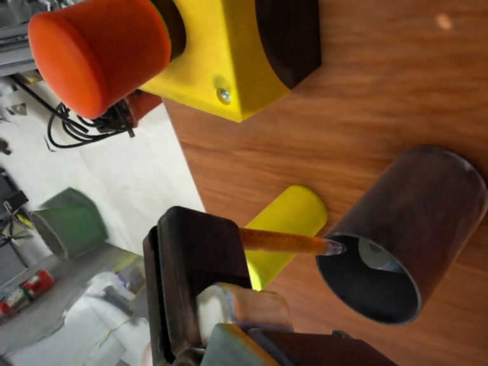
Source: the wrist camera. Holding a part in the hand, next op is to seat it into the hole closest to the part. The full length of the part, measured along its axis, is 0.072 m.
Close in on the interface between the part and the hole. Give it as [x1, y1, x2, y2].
[260, 160, 440, 340]
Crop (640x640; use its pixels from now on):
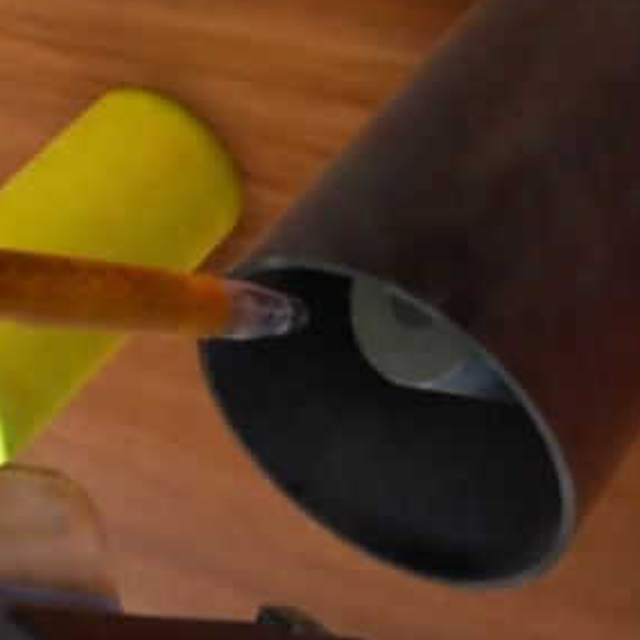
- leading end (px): (294, 315)
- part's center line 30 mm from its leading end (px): (73, 294)
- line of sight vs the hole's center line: 41.2 degrees
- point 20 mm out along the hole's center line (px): (282, 271)
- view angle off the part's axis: 39.1 degrees
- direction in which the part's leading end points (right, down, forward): [0.77, 0.15, 0.62]
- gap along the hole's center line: 22.2 mm
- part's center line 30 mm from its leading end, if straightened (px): (54, 271)
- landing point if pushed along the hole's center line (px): (445, 342)
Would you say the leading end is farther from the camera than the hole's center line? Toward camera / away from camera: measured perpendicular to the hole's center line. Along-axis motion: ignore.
no
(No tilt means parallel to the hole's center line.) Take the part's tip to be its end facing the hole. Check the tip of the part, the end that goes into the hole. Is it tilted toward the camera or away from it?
Away from it
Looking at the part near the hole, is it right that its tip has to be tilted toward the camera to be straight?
Yes
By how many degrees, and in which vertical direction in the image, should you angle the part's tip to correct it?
3.0° down
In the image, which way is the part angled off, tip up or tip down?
Tip up
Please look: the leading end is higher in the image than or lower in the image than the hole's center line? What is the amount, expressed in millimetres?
lower, 4.0 mm
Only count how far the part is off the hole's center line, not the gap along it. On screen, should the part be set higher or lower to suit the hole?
higher
